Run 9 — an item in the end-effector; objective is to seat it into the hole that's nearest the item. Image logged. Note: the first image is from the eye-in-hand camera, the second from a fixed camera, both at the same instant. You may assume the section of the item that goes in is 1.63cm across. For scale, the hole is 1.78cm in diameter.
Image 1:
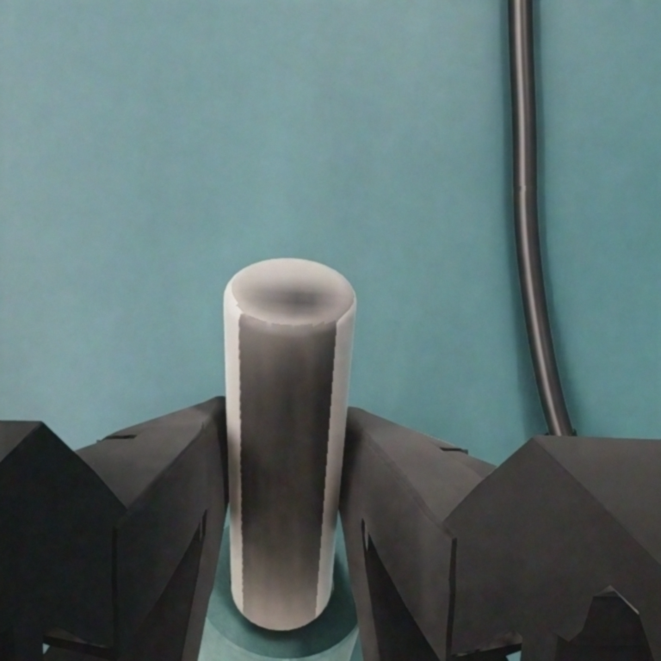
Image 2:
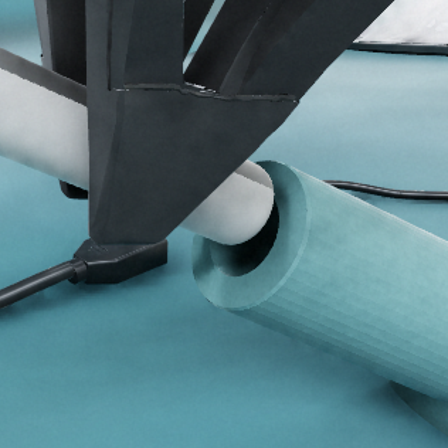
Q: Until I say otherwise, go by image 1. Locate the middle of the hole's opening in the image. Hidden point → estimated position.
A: (282, 579)
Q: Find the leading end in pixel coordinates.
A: (281, 591)
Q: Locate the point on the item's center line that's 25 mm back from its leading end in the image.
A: (286, 483)
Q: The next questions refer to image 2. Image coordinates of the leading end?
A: (242, 205)
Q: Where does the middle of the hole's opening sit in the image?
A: (241, 231)
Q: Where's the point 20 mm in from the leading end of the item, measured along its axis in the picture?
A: (153, 167)
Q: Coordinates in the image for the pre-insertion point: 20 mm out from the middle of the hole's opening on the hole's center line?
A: (150, 190)
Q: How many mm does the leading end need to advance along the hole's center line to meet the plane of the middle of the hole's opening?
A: 2.9 mm
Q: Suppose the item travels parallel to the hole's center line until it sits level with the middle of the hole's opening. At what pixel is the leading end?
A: (255, 211)
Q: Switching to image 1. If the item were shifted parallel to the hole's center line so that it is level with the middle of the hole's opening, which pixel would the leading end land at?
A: (279, 602)
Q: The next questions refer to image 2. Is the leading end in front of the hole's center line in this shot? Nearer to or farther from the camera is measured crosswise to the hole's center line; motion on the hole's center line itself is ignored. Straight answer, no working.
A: Yes
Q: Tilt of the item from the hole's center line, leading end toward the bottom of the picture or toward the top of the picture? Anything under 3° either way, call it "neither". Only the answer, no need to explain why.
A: neither
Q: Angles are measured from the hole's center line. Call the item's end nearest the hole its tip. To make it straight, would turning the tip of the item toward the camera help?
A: Yes
